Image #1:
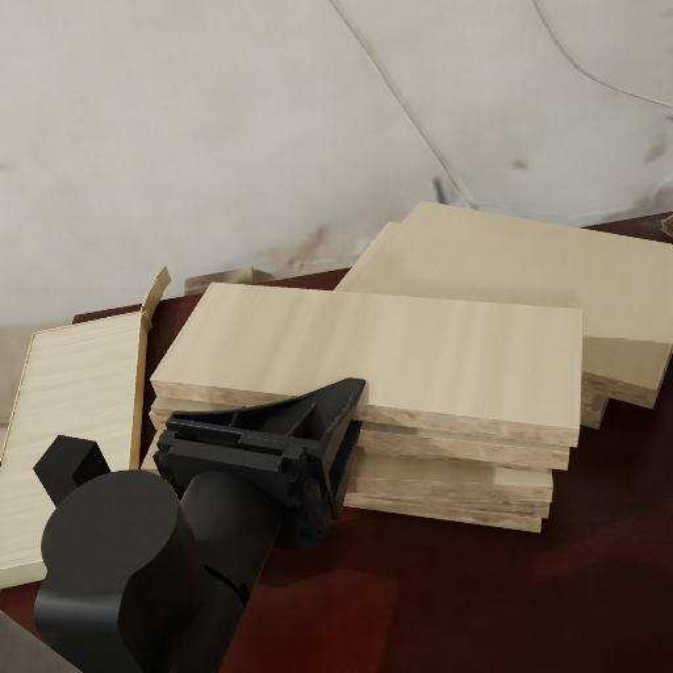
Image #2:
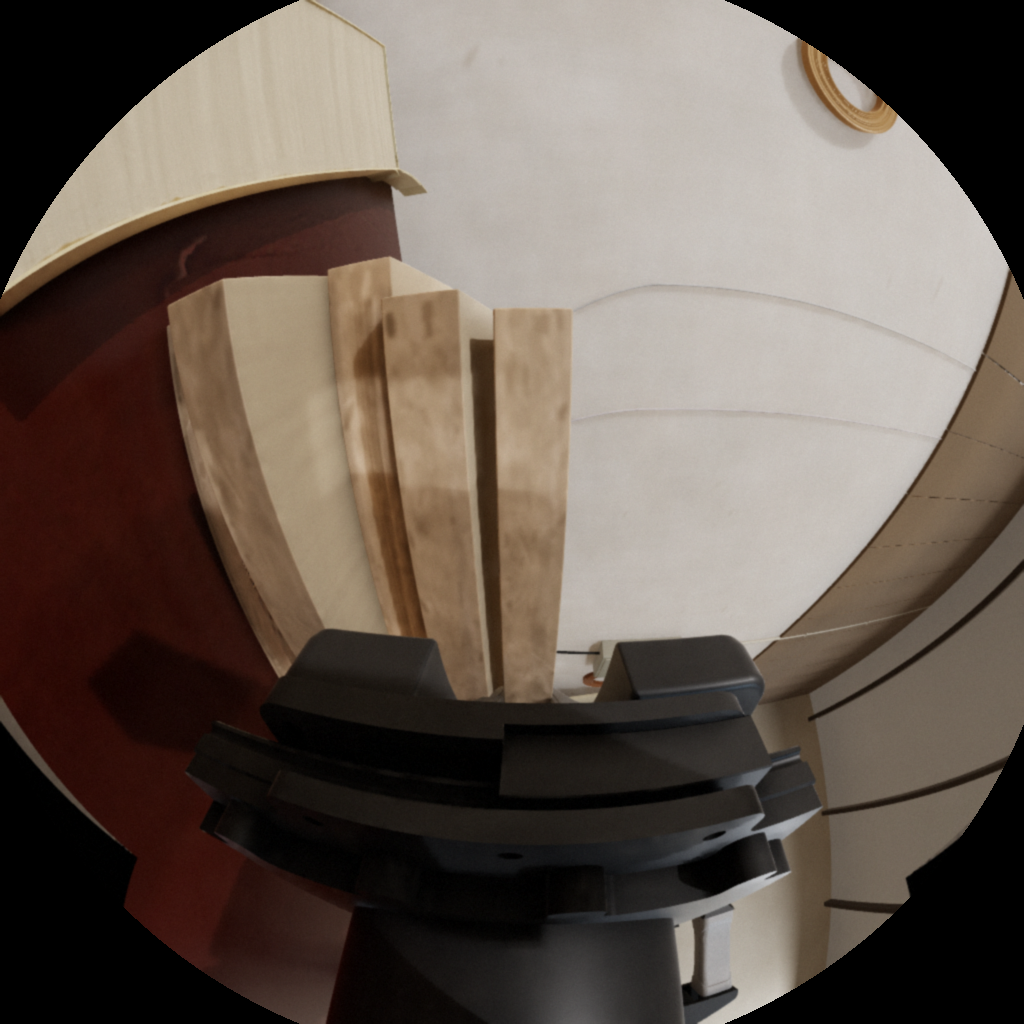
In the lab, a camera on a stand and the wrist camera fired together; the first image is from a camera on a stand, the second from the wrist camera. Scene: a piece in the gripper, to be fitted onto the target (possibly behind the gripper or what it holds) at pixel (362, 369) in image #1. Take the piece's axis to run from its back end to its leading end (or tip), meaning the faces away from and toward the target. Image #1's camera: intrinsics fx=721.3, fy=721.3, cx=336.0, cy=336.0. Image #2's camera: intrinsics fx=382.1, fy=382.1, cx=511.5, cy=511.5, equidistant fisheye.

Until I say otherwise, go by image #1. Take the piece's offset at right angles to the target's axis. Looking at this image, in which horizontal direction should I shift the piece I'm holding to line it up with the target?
To the left.
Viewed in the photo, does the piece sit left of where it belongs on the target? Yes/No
No
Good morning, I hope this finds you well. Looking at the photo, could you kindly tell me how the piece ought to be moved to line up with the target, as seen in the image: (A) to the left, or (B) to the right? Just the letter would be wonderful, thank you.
A
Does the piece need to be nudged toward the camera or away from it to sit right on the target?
Toward it
